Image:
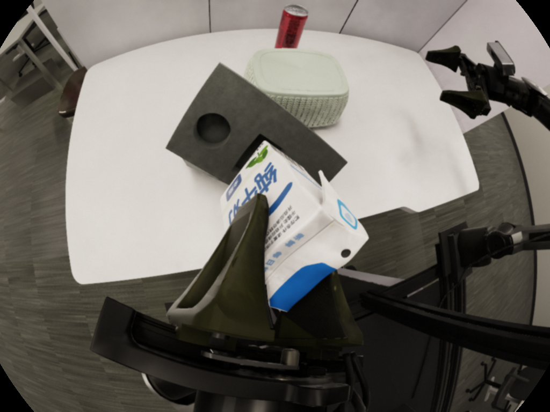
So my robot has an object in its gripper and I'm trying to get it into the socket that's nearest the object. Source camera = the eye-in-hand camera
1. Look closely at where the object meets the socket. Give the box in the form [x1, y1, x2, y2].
[110, 30, 430, 350]
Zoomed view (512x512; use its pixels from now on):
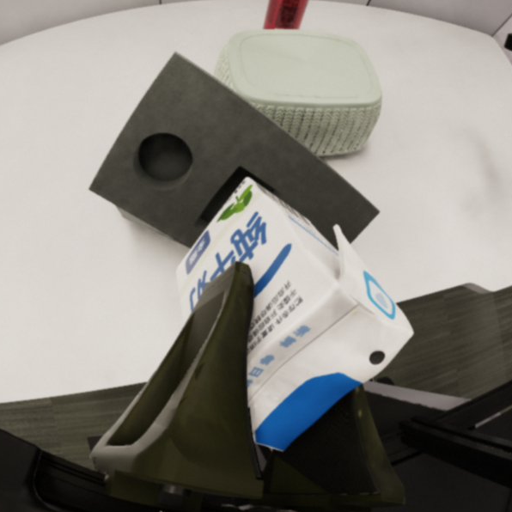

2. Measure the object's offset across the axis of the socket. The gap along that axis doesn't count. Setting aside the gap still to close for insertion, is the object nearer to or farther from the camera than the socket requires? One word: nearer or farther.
nearer

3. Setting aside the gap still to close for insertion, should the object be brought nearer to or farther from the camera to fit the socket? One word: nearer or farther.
farther

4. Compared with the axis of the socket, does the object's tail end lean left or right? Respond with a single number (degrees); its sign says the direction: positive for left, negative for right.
-5

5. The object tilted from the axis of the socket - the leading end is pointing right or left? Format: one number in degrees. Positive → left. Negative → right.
+5

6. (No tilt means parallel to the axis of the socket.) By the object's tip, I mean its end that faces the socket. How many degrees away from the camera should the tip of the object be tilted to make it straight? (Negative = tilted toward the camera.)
-3°

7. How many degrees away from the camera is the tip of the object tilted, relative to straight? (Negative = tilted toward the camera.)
3°

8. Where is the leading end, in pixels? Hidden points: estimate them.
(241, 241)

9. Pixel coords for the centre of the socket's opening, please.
(237, 210)

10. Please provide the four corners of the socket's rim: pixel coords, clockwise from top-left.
(238, 163), (283, 195), (236, 252), (192, 225)

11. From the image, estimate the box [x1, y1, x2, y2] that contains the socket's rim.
[192, 163, 283, 252]

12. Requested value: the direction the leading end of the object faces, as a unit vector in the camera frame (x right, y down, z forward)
[-0.22, -0.50, 0.84]

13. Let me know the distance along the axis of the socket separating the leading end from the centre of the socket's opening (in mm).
104.4
